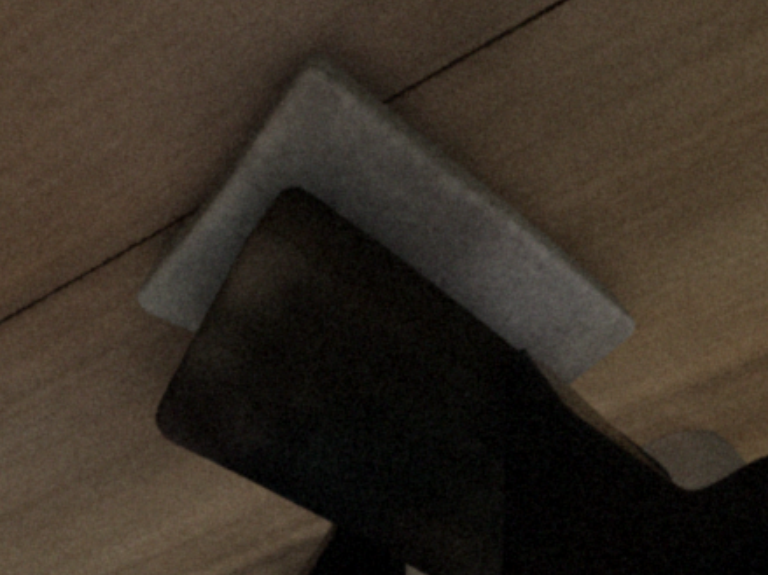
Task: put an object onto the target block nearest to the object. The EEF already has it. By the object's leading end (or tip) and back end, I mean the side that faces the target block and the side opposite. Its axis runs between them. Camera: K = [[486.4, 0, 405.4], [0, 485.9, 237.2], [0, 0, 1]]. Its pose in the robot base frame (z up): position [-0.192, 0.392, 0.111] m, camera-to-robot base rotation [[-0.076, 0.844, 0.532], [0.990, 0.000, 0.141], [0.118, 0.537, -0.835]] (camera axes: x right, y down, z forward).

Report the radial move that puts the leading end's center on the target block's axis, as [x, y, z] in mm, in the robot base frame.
[-17.4, -8.9, 0.0]
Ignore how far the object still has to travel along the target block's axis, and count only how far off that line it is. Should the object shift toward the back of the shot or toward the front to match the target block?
Toward the front
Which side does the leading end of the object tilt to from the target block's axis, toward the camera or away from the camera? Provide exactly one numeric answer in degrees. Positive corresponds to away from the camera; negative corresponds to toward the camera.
10
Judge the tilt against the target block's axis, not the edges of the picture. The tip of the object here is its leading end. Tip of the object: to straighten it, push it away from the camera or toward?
Toward
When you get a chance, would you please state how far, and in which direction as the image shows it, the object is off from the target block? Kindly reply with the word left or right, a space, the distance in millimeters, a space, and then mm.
right 4.2 mm
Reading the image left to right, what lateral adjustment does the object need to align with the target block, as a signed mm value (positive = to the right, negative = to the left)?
-4.2 mm
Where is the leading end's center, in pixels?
(451, 408)
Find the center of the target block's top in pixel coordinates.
(415, 321)
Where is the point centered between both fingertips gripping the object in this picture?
(453, 424)
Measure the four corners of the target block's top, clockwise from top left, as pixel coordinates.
(311, 65), (647, 332), (472, 461), (130, 308)
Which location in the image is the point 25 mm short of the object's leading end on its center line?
(460, 496)
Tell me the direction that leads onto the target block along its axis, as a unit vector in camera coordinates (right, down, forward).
[-0.12, -0.54, 0.84]
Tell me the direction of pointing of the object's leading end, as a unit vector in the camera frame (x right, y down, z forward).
[0.00, -0.41, 0.91]
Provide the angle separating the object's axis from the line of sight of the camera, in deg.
44 deg
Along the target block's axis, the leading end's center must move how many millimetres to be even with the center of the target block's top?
13.8 mm
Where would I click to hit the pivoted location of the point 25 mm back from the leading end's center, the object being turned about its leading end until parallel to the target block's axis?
(474, 506)
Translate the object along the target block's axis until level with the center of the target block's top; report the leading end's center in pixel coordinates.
(441, 367)
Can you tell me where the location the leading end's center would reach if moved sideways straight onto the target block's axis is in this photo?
(423, 361)
